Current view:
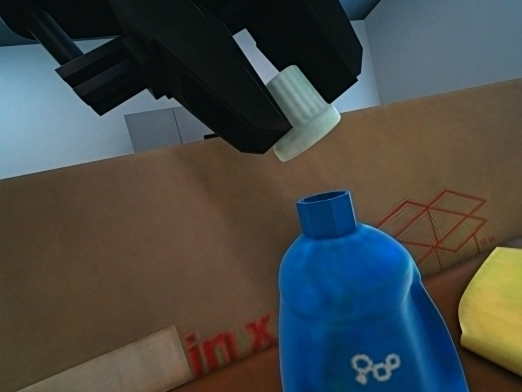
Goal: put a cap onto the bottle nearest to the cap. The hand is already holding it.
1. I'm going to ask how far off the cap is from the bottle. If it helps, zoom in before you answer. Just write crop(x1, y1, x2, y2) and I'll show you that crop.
crop(240, 40, 420, 220)
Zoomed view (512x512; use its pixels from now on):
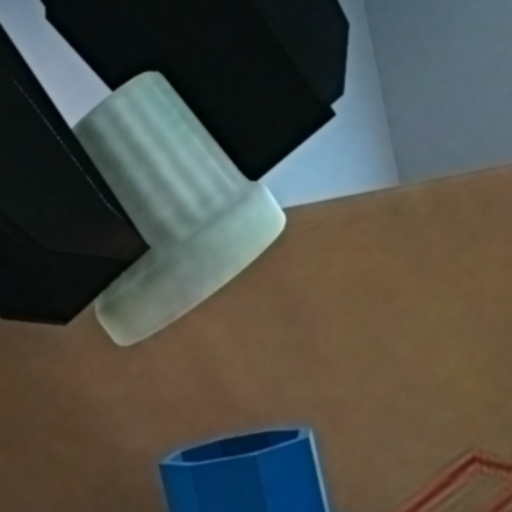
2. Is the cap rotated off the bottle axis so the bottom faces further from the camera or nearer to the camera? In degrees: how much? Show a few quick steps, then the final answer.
If it were straight, the cap would be seen about 97° from end-on
It's seen about 83° from end-on
Its rear end leans 97 - 83 = 14° nearer to the camera, so its bottom points further from the camera
=> 14° further
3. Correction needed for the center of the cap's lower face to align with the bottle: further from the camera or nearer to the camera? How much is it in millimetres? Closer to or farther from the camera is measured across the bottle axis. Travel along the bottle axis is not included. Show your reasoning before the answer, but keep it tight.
Bottom at (198, 287), bottle at (234, 445)
Gap along the axis ≈ 21.5 mm
Pushed straight on, it lands at (234, 445)
Its miss has a component of 0.1 px further from the camera
Scale that way ≈ 1.1 px/mm
Offset = 0.1 / 1.1 = 0.1 mm
=> 0.1 mm nearer
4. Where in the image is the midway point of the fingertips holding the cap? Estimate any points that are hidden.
(176, 202)
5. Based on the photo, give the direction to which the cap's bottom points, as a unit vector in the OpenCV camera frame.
[0.62, 0.76, 0.19]
